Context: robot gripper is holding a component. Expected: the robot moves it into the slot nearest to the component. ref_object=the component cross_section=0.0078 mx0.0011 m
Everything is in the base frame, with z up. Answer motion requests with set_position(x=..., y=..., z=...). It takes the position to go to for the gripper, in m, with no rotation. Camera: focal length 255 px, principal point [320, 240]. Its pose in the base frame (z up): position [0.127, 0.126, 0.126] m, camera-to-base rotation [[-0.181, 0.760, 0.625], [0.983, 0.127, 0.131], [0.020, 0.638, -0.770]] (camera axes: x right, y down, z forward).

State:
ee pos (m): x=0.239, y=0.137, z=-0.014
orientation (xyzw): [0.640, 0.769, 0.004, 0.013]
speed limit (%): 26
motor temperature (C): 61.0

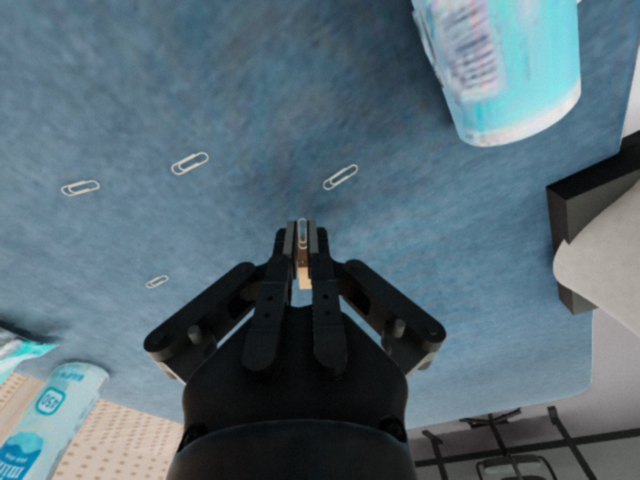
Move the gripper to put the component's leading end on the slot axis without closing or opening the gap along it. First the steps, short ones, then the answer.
Now at x=0.239, y=0.137, z=-0.014
Move by x=-0.001, y=0.003, z=0.004
x: 0.239 - 0.001 = 0.238
y: 0.137 + 0.003 = 0.140
z: -0.014 + 0.004 = -0.010
So: set_position(x=0.238, y=0.140, z=-0.010)
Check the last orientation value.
[0.640, 0.769, 0.004, 0.013]
